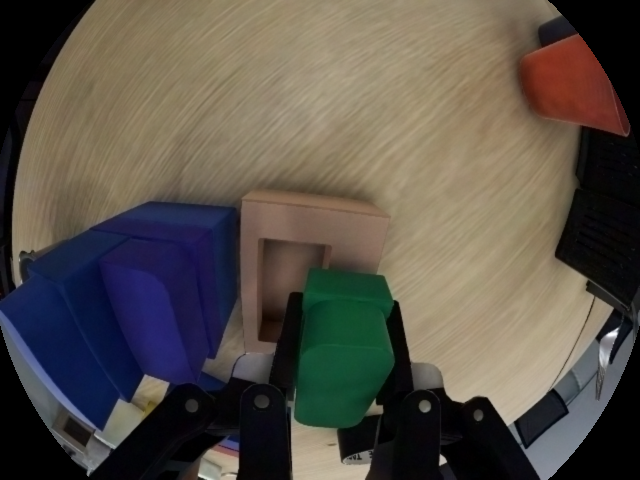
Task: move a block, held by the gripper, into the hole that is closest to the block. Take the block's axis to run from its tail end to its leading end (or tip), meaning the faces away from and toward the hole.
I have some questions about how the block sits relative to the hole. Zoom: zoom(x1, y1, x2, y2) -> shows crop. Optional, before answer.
zoom(220, 130, 530, 440)
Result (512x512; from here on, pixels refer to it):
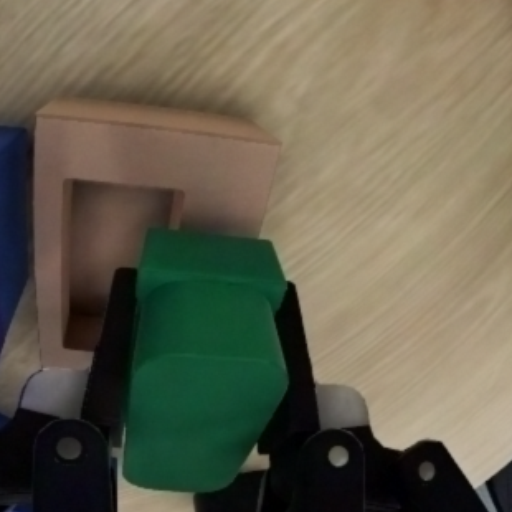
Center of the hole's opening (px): [114, 281]
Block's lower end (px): [192, 326]
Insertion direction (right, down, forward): [-0.07, -0.36, 0.93]
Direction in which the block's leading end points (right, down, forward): [0.05, -0.36, 0.93]
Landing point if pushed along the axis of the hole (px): [186, 297]
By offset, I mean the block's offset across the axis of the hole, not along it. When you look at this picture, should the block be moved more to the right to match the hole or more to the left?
left
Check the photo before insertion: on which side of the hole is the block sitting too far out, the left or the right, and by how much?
The right, 21.8 mm
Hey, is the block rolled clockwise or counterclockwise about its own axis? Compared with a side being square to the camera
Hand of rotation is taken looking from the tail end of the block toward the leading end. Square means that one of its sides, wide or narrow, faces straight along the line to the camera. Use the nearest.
Clockwise
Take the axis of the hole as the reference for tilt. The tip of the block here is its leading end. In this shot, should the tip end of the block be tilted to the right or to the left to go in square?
It should be tilted to the left.
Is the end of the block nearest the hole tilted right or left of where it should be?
right
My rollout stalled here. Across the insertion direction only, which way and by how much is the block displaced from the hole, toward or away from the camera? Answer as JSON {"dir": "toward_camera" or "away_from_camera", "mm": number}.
{"dir": "away_from_camera", "mm": 8.0}
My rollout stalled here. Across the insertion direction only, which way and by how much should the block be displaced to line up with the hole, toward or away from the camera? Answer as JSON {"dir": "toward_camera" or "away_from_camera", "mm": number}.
{"dir": "toward_camera", "mm": 8.0}
